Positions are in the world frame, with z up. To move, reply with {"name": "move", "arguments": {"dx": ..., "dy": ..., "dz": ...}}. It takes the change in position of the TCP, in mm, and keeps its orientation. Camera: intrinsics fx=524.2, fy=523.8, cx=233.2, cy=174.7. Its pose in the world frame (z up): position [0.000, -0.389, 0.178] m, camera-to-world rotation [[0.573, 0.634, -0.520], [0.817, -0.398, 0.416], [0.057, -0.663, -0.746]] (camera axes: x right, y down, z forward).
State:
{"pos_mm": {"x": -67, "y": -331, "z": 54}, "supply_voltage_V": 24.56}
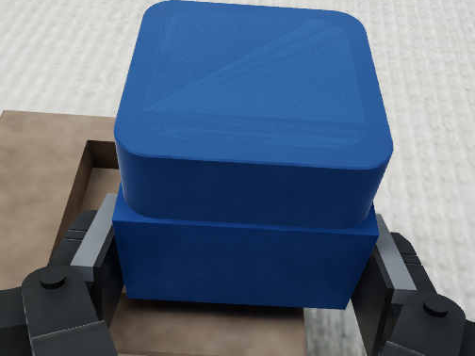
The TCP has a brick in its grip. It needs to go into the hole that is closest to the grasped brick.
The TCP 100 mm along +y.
{"name": "move", "arguments": {"dx": 0, "dy": 100, "dz": 0}}
